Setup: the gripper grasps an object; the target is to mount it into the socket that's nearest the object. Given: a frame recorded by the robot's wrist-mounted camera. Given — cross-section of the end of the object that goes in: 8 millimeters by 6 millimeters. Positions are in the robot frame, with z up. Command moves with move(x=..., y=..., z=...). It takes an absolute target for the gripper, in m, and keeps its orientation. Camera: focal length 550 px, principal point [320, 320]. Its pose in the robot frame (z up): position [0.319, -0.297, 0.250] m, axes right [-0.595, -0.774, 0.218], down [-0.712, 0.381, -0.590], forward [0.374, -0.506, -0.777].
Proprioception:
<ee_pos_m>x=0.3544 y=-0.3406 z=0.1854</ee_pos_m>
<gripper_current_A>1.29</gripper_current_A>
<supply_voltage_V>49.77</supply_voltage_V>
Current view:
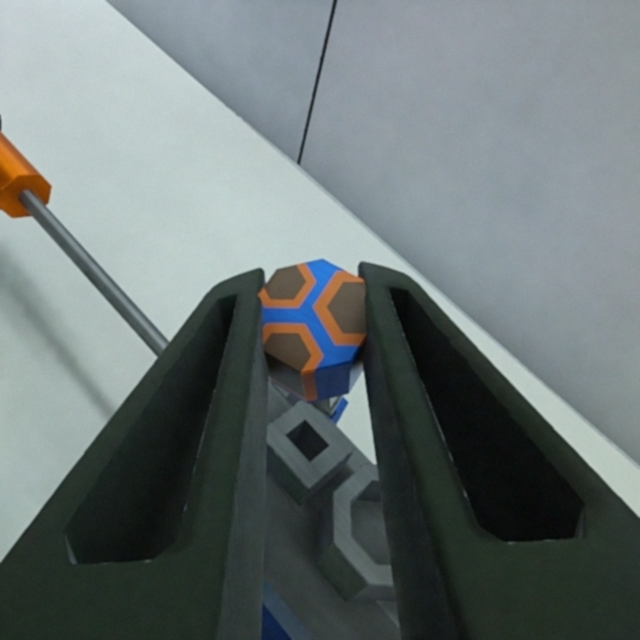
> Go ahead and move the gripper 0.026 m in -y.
move(x=0.3544, y=-0.3666, z=0.1854)
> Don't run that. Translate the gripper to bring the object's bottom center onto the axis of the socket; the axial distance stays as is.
move(x=0.3536, y=-0.3421, z=0.1854)
